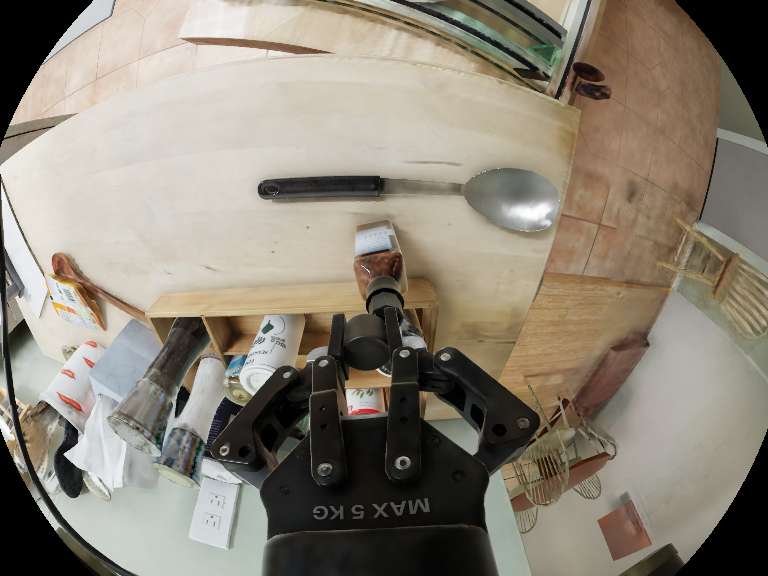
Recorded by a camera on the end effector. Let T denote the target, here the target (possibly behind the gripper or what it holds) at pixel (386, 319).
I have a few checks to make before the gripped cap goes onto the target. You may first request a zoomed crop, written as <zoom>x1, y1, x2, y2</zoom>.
<zoom>300, 250, 430, 380</zoom>
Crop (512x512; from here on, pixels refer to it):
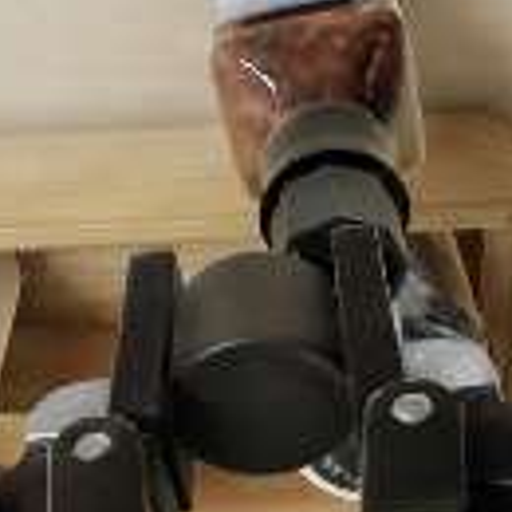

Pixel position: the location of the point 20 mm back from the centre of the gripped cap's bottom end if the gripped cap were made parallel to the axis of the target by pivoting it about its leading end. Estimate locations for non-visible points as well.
[263, 411]

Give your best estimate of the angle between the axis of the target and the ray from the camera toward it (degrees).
37 degrees

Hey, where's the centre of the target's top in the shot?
[341, 273]

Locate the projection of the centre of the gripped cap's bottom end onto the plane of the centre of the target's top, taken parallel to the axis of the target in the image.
[259, 287]

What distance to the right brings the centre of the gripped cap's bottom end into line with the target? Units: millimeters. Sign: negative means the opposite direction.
13.1

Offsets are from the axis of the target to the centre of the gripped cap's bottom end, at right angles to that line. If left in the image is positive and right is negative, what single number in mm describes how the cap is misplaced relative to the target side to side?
+13.1 mm

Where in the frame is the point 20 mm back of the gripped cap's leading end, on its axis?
[264, 411]

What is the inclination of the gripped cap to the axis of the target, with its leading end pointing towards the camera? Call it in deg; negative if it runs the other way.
0

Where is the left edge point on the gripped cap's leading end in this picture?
[175, 327]

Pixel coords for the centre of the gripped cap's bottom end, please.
[260, 320]

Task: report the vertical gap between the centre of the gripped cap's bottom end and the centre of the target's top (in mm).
8.4 mm

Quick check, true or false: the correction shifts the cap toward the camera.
True

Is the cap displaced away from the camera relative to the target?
Yes
